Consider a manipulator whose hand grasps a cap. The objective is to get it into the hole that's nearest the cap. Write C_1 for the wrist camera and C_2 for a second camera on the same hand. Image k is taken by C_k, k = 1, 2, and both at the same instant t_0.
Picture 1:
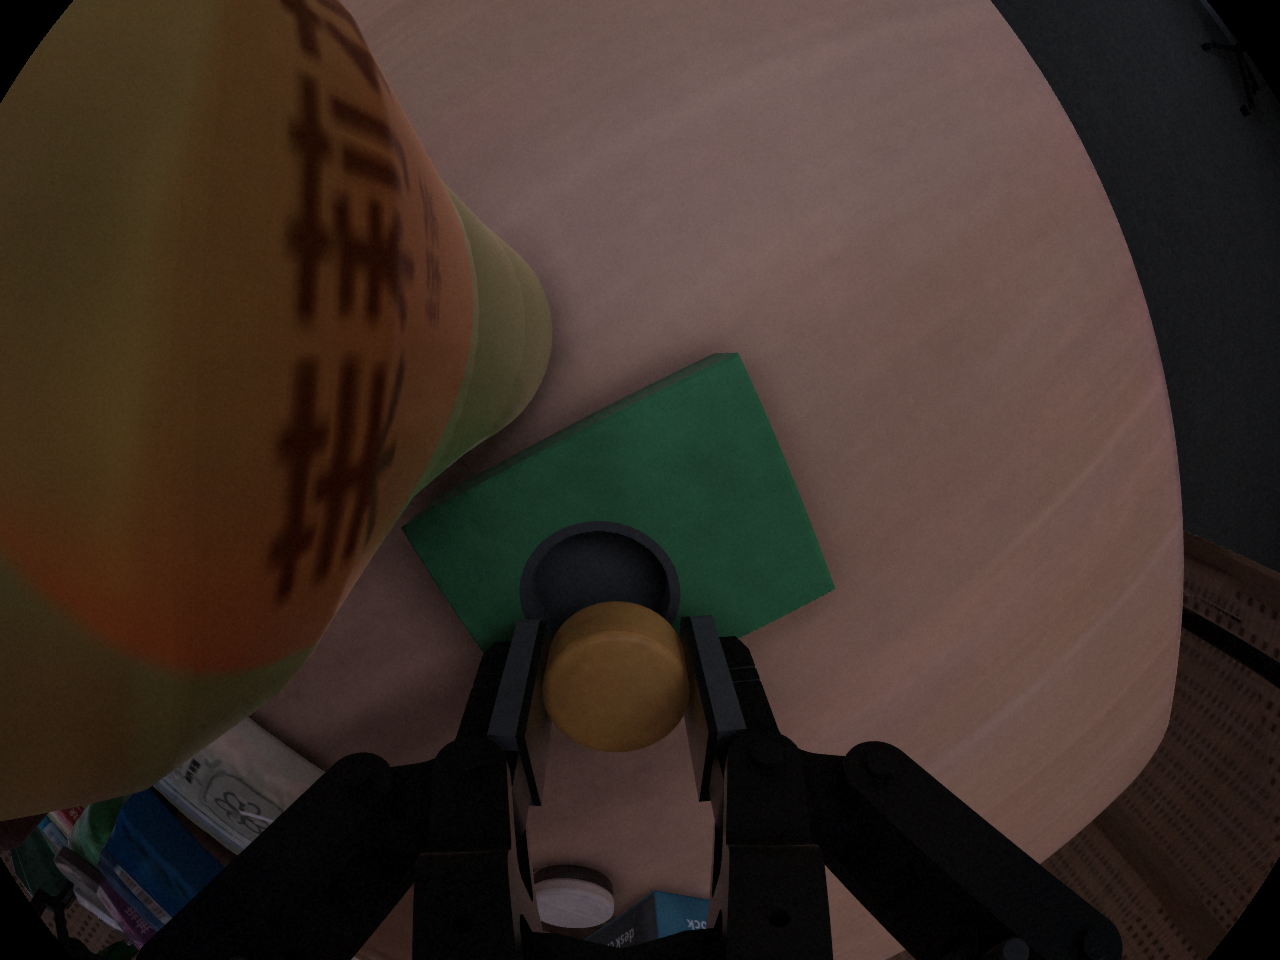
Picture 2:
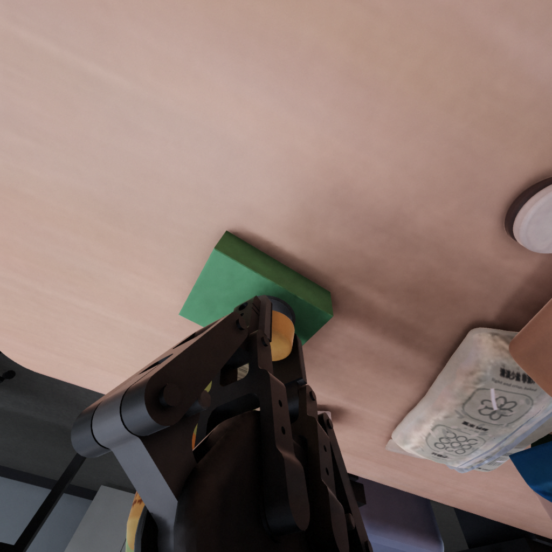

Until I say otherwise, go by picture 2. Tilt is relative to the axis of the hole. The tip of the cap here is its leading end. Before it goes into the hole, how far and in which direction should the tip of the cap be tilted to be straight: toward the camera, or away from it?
3.6° away from the camera

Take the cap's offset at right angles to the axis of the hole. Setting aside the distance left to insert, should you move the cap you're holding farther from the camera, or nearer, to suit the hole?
Farther

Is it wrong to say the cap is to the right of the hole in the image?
No

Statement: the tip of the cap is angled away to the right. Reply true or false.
true

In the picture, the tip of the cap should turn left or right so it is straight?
left
